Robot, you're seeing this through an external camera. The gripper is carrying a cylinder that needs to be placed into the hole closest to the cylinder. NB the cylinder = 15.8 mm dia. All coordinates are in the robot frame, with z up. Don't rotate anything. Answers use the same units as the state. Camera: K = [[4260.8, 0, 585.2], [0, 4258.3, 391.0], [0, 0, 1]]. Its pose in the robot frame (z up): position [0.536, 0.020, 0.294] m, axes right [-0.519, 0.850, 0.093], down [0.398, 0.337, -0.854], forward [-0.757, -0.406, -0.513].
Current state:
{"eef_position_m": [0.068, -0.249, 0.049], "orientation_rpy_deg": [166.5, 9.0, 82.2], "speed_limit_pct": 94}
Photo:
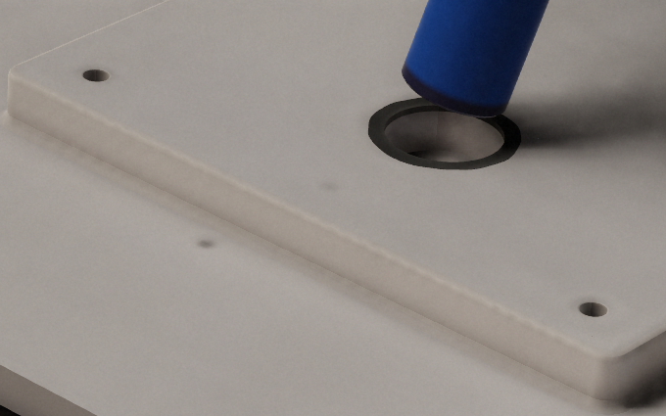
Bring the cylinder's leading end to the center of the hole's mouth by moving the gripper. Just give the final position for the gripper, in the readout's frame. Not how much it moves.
[0.070, -0.248, 0.043]
